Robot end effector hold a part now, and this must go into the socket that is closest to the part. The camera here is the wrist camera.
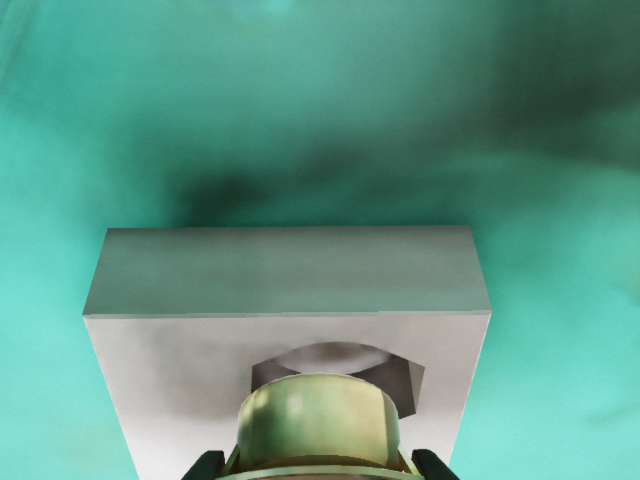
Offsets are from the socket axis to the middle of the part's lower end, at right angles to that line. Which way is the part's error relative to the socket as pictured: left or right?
Left
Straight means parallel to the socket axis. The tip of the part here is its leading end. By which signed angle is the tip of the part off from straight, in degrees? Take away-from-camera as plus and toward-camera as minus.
-5°
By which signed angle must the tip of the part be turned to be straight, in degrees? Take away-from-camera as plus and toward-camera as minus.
+5°
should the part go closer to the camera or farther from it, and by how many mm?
farther from the camera, 2 mm
